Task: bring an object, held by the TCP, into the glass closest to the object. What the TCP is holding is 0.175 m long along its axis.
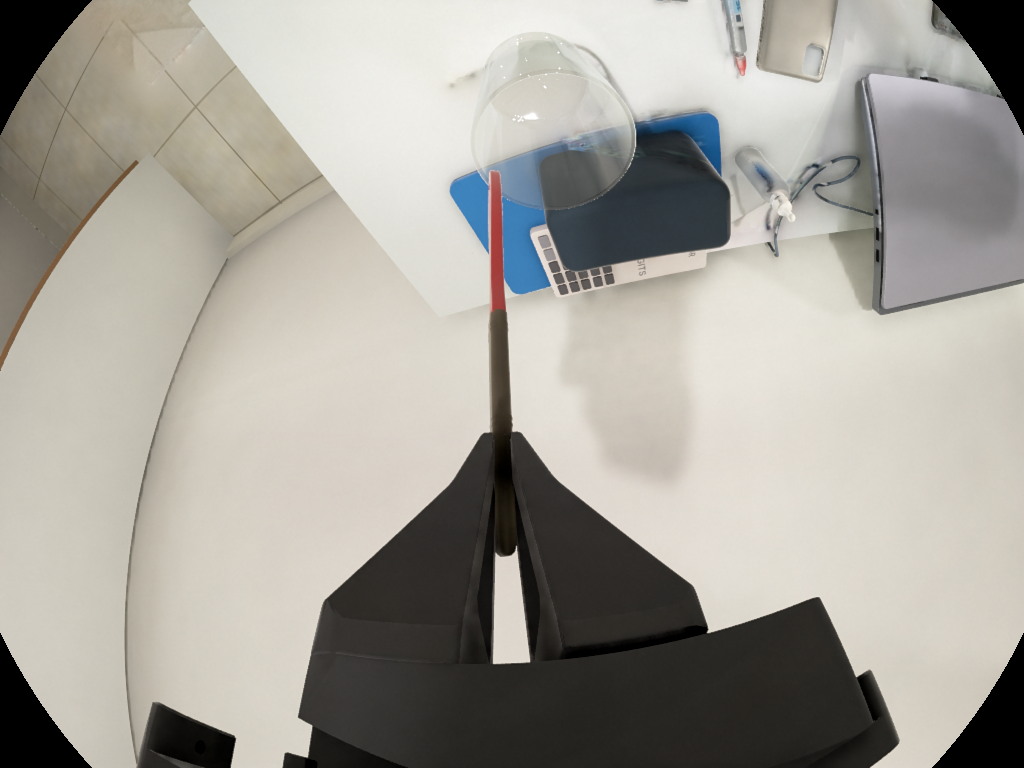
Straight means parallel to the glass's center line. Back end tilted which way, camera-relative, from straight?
Away from the camera.
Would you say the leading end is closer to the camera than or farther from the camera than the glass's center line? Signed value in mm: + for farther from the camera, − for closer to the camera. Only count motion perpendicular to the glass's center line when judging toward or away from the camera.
12
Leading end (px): x=494, y=172
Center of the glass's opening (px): x=554, y=146
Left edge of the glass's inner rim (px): x=475, y=154
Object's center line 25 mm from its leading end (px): x=494, y=199
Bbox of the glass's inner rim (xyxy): [475, 73, 632, 207]
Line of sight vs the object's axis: 32°
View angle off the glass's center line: 27°
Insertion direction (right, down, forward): [-0.03, -0.87, 0.49]
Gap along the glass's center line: 1 mm
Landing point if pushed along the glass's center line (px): x=494, y=171
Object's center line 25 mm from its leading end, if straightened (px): x=493, y=198
